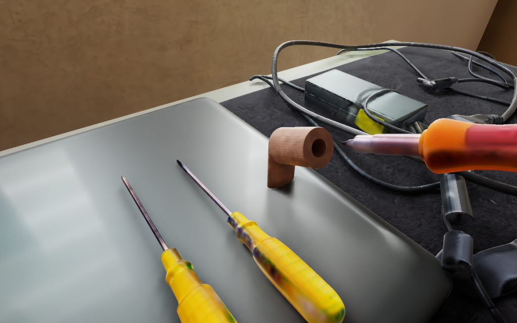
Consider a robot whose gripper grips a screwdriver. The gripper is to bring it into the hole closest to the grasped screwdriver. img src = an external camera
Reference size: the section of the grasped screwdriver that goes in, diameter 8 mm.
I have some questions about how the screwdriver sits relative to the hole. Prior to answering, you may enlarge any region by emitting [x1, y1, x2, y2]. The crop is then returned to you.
[290, 50, 440, 200]
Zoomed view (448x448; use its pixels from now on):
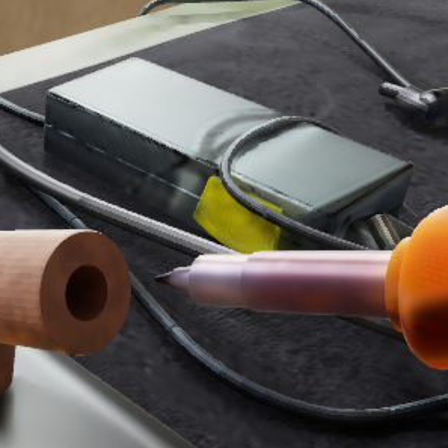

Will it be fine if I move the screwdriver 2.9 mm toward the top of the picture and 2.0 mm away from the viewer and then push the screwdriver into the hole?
No. That move goes the wrong way. Swing the screwdriver's tail end 5° toward the viewer, pivoting on its leading end. Move the screwdriver 2.9 mm toward the bottom of the picture and 2.0 mm away from the viewer. Then slide it straight in.
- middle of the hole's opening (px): x=86, y=293
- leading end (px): x=156, y=279
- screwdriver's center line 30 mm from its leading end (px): x=363, y=284
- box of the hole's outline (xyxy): [65, 264, 107, 321]
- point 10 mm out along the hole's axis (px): x=132, y=296
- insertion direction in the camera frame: [-0.53, -0.09, 0.84]
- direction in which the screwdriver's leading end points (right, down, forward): [-0.60, -0.07, 0.79]
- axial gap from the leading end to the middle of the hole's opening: 16.5 mm
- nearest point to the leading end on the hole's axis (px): x=164, y=299
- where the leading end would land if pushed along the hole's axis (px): x=79, y=275
